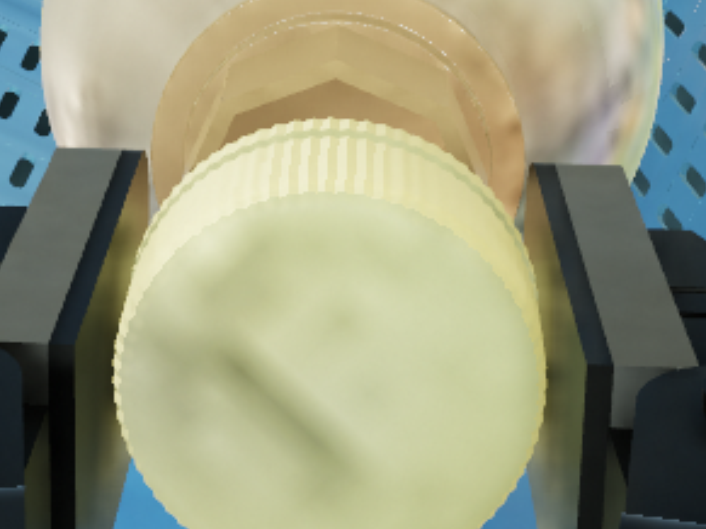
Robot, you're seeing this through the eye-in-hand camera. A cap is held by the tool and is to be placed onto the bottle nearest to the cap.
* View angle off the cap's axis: 23 degrees
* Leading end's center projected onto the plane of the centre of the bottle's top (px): (335, 259)
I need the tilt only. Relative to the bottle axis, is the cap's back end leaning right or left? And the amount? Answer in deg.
1 degree right
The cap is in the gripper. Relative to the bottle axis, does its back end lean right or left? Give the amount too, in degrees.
1 degree right
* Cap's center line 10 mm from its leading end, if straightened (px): (329, 371)
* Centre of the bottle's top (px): (331, 213)
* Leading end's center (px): (332, 312)
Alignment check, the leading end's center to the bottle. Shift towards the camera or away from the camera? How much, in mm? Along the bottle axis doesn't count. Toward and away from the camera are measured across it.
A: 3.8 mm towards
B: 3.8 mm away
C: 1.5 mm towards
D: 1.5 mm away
A
